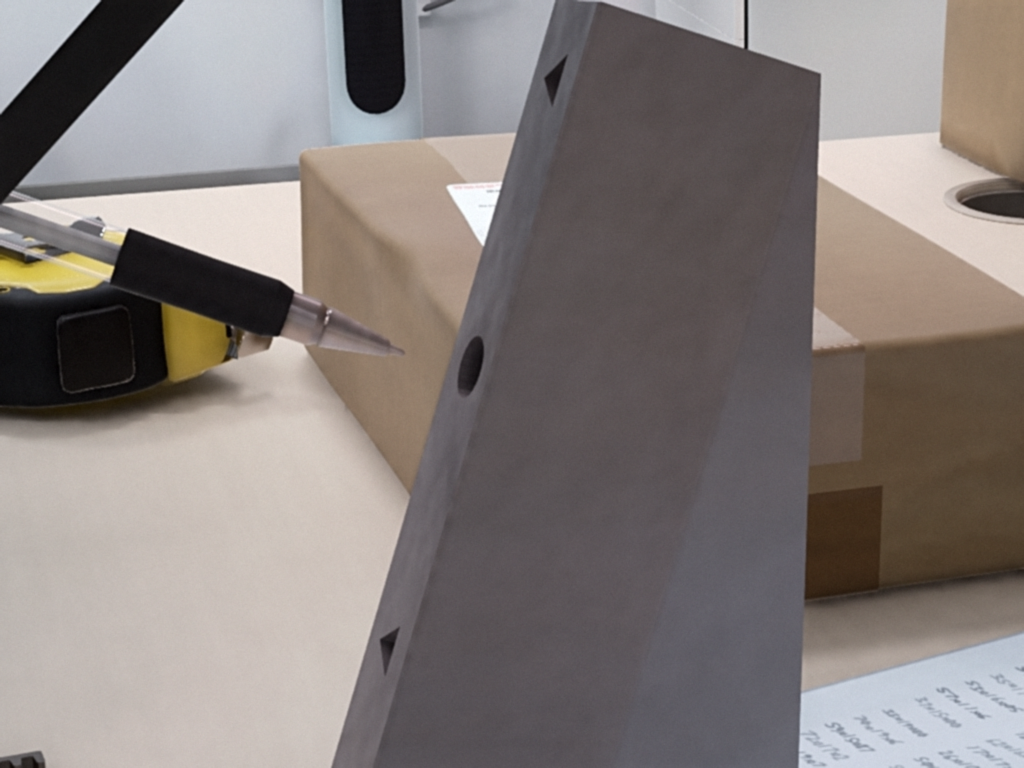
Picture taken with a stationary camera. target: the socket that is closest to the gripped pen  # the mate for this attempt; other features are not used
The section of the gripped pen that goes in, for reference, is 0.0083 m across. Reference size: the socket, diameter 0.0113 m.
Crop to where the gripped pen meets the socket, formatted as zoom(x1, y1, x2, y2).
zoom(230, 180, 560, 510)
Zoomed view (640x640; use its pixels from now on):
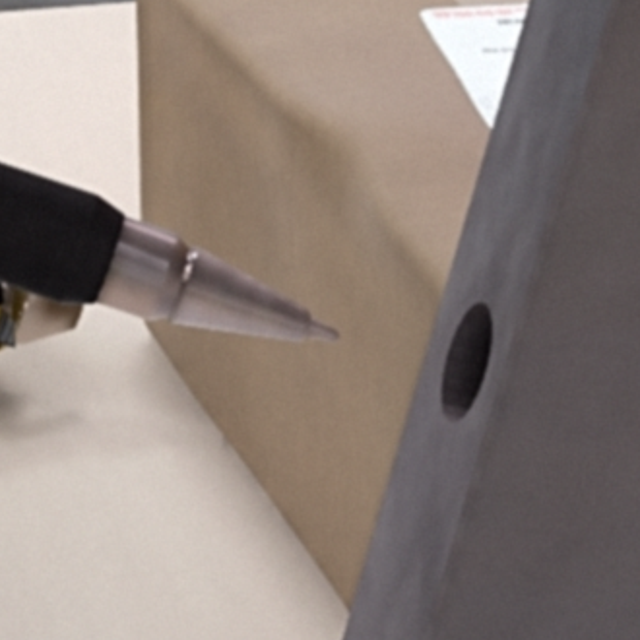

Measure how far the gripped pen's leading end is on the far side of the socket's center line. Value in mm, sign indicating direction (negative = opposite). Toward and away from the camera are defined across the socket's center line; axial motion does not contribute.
7.6

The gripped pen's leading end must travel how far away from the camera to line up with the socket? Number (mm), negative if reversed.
-7.6

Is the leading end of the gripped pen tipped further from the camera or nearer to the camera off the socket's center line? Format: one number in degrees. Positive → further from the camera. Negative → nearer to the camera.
-12

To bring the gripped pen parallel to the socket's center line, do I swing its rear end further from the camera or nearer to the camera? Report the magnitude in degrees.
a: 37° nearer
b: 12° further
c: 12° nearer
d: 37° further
c
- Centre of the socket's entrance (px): (466,362)
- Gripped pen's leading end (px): (338,337)
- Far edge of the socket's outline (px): (446,357)
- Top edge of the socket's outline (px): (482,301)
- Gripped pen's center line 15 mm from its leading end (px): (183,284)
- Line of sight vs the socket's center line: 70°
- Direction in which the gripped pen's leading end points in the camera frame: [0.94, 0.32, 0.15]
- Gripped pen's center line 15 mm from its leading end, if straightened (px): (185,297)
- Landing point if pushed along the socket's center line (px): (437,363)
